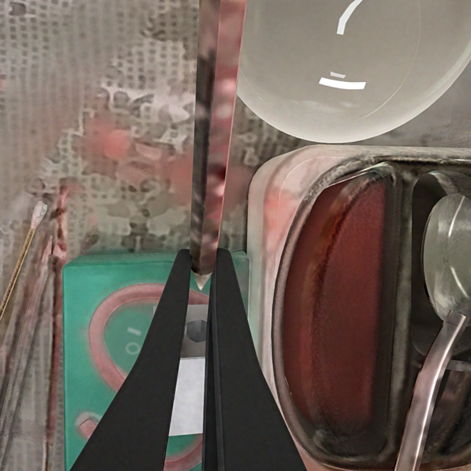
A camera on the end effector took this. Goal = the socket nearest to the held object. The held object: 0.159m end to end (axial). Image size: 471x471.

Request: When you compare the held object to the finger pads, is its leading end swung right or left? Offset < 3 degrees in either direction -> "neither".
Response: neither
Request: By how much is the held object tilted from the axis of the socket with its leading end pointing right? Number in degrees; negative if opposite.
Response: 0
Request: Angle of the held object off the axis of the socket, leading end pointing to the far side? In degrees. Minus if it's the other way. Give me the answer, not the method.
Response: +14
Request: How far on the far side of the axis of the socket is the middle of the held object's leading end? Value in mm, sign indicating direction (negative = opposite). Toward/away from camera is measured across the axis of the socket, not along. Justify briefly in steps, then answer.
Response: Leading end at (200, 289), socket at (198, 330)
Gap along the axis ≈ 14.2 mm
Pushed straight in, it lands at (197, 324)
Its miss has a component of 6.4 px to the far side
Scale that way ≈ 2.55 px/mm
Offset = 6.4 / 2.55 = 2.5 mm
=> +2.5
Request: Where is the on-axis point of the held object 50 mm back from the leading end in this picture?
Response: (212, 144)
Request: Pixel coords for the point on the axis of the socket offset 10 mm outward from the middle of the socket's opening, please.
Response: (201, 306)
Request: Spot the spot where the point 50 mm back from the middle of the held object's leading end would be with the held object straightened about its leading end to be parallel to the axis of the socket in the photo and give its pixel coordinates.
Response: (215, 115)
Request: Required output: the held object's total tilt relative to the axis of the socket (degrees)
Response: 14 degrees
